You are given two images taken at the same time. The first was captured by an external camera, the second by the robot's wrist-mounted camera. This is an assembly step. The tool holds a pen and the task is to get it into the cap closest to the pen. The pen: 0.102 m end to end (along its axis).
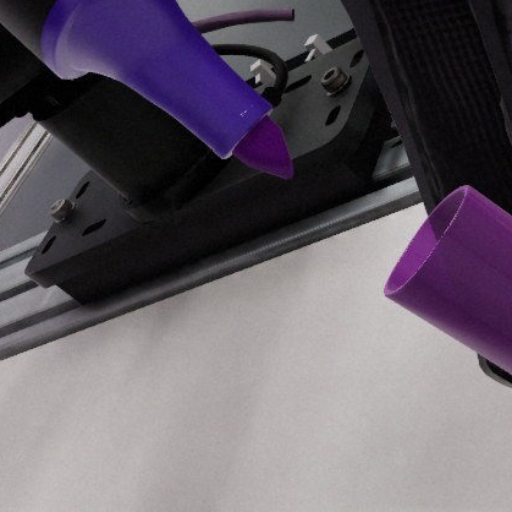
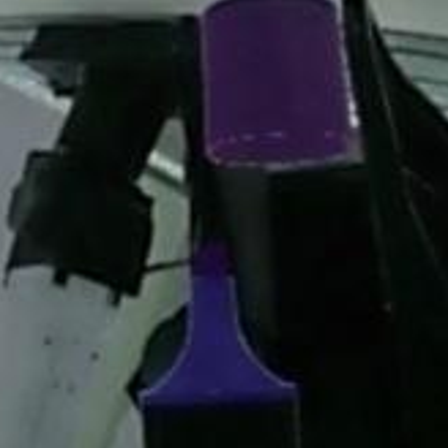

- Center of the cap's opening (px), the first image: [424, 240]
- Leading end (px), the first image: [294, 174]
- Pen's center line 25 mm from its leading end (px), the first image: [120, 20]
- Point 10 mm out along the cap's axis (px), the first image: [358, 196]
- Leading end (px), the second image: [209, 241]
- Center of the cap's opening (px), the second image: [280, 149]
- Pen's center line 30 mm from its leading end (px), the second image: [219, 411]
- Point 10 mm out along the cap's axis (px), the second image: [283, 200]
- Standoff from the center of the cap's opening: 18 mm
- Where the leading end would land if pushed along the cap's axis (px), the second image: [204, 146]
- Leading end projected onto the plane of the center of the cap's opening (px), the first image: [426, 261]

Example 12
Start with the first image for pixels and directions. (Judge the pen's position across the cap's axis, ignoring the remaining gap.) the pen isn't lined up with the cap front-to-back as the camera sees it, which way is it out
forward, toward the camera

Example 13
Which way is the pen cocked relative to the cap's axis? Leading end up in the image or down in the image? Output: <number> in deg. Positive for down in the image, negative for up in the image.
8

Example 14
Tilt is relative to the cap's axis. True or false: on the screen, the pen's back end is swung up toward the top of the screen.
True
